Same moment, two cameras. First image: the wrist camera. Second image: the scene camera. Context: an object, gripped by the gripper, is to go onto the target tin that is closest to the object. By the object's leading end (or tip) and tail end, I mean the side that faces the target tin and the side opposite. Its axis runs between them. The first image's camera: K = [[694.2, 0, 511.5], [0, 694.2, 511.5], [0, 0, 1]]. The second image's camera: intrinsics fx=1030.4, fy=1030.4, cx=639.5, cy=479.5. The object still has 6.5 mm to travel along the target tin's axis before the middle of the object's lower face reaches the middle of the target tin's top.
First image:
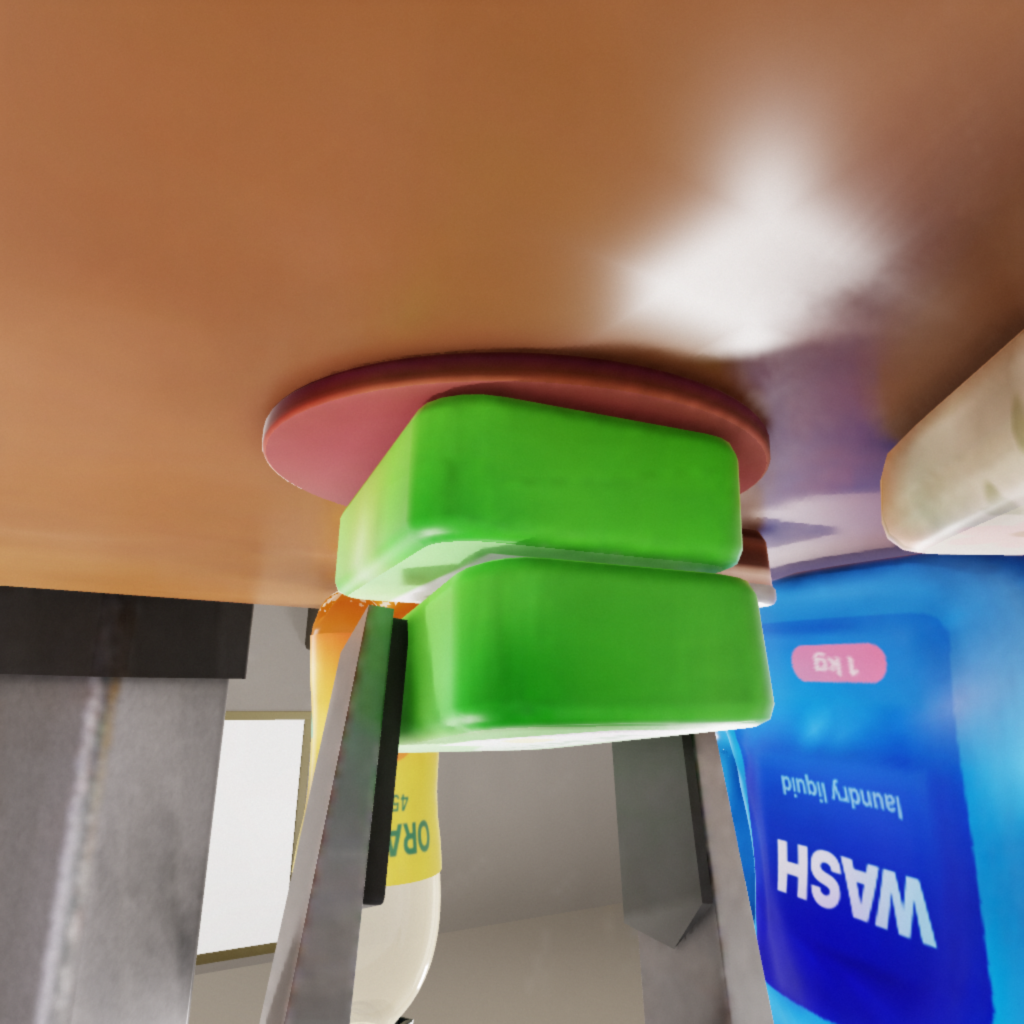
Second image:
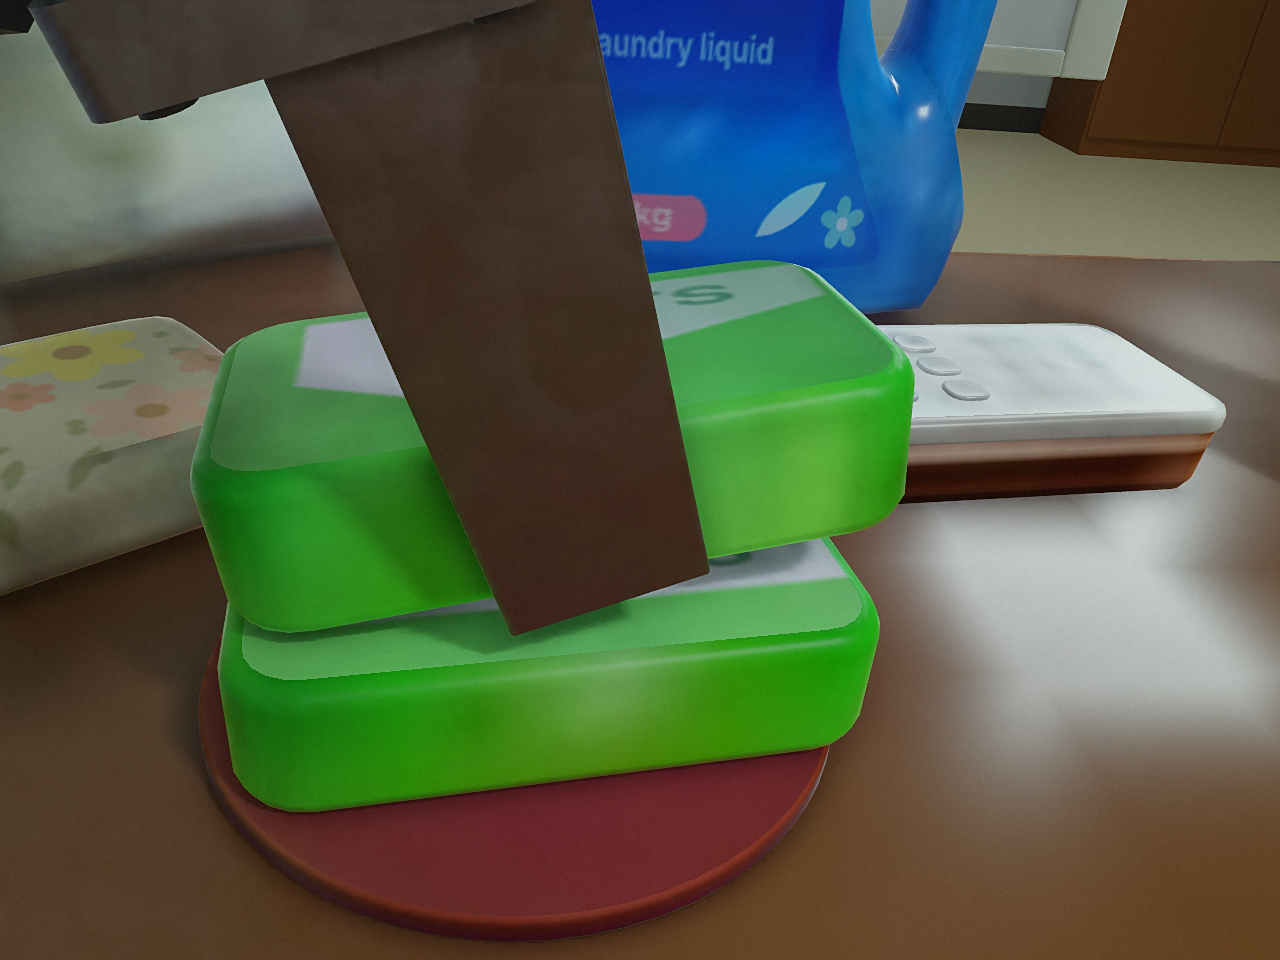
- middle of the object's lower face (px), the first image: [519, 623]
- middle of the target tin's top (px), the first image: [501, 586]
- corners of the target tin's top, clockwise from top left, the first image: [330, 598], [427, 531], [768, 567], [535, 612]
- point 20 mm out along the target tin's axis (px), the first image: [497, 696]
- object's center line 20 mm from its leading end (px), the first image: [523, 733]
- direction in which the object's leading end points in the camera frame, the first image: [-0.03, -0.94, 0.35]
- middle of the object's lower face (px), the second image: [564, 487]
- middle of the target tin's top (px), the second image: [551, 545]
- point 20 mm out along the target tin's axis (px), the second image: [557, 418]
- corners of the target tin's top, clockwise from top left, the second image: [248, 469], [770, 445], [905, 634], [210, 702]
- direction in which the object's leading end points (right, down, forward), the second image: [0.05, 0.85, 0.52]
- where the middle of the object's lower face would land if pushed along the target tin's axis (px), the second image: [562, 526]
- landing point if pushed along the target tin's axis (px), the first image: [519, 589]
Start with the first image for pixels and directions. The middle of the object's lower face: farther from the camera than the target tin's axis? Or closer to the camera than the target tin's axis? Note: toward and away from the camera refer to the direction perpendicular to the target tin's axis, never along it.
farther
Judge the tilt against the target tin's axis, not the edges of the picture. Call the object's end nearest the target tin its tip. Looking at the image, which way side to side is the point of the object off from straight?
Left
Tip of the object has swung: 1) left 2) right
1
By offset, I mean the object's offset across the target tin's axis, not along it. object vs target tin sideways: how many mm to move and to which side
4 mm, left
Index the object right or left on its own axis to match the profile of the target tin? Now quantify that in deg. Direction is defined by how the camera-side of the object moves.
left, 1°
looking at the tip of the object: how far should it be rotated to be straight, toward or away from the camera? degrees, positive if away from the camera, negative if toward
-7°
